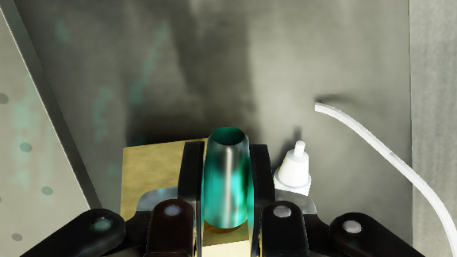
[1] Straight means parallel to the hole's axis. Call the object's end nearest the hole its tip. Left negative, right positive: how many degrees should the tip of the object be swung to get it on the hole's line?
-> 2°
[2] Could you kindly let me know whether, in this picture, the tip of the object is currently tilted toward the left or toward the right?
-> The tip is tilted toward the left.
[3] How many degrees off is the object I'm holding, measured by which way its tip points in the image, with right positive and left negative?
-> -2°
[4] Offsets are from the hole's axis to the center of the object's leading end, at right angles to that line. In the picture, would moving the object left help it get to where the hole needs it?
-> Yes
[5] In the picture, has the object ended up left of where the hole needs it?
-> No
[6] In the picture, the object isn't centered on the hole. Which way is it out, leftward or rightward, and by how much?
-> Rightward, 2 mm
